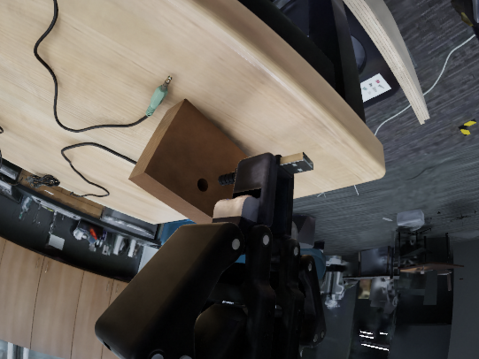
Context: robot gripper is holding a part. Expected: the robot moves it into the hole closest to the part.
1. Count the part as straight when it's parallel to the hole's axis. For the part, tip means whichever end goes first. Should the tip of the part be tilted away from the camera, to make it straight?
Yes
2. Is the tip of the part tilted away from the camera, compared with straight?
No
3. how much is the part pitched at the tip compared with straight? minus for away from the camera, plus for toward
+4°
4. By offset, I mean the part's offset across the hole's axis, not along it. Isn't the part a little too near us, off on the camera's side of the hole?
Yes
